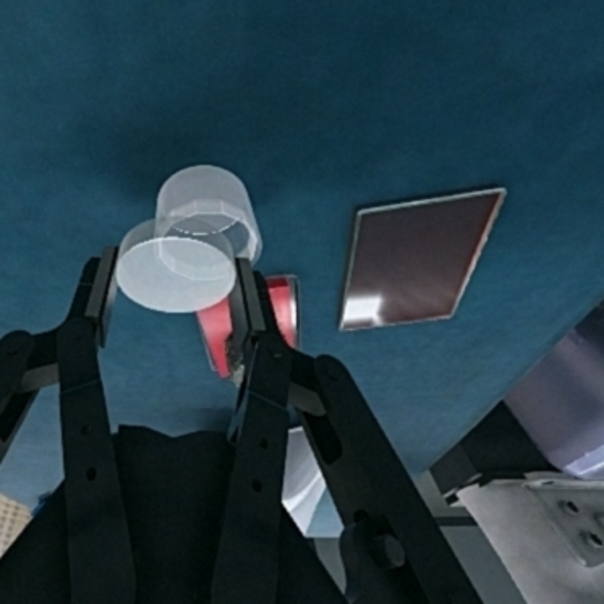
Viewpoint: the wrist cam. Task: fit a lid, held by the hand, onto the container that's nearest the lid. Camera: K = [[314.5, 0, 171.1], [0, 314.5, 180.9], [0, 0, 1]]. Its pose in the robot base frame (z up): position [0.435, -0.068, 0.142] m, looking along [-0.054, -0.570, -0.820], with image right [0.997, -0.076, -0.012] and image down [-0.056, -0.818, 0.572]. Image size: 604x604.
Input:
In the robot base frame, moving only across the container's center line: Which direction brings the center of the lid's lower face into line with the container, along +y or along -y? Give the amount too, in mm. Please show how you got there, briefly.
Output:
Move right ≈ 15.2 mm, along [1.00, 0.00, 0.00]
Move farther from the camera ≈ -2.1 mm, along [0.00, -1.00, 0.00]
y: 15.2 × 0.0 + -2.1 × -1.0 = 2.1 mm
So: +y, 2.1 mm
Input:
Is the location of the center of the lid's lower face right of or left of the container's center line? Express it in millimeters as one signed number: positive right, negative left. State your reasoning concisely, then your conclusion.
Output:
Leading end at x=175, y=258, container at x=207, y=248
Gap along the axis ≈ 3.1 mm
Pushed straight on, it lands at x=175, y=253
Its miss has a component of 31.5 px left
Scale that way ≈ 2.07 px/mm
Offset = 31.5 / 2.07 = 15.2 mm
So: -15.2
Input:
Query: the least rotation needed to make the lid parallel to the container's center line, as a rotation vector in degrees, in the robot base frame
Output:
[-1, 1, 0]
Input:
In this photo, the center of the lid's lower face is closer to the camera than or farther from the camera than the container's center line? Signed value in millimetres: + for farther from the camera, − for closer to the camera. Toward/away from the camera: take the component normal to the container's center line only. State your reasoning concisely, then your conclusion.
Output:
Leading end at x=175, y=258, container at x=207, y=248
Gap along the axis ≈ 3.1 mm
Pushed straight on, it lands at x=175, y=253
Its miss has a component of 3.0 px farther from the camera
Scale that way ≈ 1.43 px/mm
Offset = 3.0 / 1.43 = 2.1 mm
So: 2.1
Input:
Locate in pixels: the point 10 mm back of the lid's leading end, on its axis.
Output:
x=175, y=275
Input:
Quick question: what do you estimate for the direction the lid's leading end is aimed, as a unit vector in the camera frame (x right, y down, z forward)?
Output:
[0.04, -0.59, 0.81]
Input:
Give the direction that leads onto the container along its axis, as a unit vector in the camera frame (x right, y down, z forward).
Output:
[0.01, -0.57, 0.82]
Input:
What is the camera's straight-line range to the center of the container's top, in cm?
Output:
15.5 cm
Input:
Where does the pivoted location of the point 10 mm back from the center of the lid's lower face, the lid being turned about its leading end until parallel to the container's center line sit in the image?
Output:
x=175, y=275
